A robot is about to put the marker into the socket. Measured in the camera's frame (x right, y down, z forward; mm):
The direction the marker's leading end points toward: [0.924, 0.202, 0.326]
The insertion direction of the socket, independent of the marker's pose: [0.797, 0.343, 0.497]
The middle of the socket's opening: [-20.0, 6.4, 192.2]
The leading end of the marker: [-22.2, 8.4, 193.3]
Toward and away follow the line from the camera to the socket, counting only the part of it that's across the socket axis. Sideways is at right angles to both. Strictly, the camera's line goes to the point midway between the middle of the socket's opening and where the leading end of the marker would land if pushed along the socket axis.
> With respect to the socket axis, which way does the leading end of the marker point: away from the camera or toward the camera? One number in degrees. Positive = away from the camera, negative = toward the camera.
-11
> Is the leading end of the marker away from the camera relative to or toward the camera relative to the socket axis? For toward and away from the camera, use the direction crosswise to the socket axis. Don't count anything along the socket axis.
away
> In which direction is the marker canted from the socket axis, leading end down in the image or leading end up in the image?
up
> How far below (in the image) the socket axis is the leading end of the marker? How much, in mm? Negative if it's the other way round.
2.5
